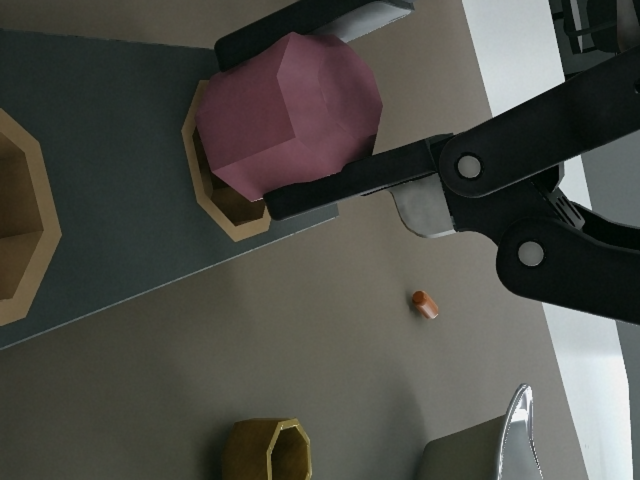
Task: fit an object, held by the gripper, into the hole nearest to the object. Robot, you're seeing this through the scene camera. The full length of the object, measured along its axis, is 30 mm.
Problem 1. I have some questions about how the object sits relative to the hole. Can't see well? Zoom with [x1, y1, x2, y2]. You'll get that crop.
[80, 10, 400, 330]
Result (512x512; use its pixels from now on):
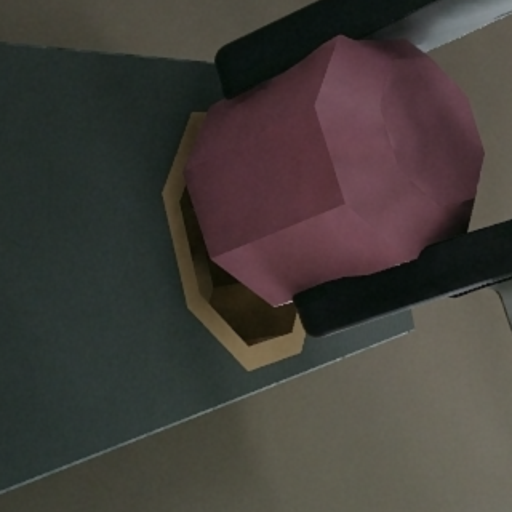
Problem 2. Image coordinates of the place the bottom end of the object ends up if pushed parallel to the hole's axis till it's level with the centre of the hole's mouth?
[235, 210]
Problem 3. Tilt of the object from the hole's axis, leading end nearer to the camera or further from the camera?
further
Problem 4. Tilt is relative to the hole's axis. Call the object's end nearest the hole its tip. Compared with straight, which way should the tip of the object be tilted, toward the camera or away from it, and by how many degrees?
Toward the camera, 14°
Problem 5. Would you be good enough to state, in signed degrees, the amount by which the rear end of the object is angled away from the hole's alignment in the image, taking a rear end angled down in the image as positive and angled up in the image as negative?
-7°
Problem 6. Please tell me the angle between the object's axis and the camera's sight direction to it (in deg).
46
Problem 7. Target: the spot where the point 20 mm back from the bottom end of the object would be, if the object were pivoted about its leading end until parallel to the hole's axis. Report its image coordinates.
[399, 172]
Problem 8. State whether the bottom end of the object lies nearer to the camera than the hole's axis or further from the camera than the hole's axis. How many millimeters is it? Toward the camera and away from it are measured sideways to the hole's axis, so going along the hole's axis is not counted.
1.8 mm nearer
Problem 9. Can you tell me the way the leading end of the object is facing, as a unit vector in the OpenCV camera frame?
[-0.73, 0.19, 0.66]
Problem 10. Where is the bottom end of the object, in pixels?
[270, 202]
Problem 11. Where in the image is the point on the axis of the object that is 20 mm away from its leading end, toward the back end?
[374, 156]
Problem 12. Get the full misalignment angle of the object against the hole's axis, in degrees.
15
